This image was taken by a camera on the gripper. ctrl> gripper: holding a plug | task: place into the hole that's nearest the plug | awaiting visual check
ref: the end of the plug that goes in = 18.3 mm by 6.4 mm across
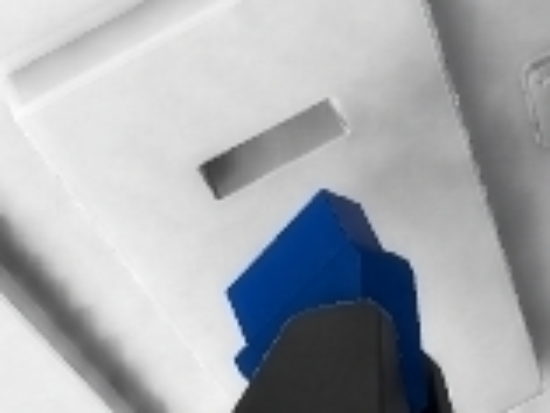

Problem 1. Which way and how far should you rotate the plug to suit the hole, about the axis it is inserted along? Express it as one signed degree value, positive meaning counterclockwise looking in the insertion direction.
-30°

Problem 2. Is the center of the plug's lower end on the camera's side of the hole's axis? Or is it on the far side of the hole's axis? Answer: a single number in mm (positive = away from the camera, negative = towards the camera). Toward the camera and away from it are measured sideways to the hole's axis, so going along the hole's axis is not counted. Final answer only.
-3.9

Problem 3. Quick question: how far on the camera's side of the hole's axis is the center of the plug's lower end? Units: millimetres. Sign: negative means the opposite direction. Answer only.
3.9
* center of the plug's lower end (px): (291, 248)
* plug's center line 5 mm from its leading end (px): (305, 279)
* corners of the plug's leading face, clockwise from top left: (321, 187), (360, 203), (263, 303), (224, 291)
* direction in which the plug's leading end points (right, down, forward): [-0.32, -0.76, 0.56]
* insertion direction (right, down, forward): [-0.33, -0.75, 0.58]
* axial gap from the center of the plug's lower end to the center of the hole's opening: 19.1 mm
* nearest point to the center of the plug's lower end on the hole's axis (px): (327, 253)
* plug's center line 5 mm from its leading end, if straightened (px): (306, 278)
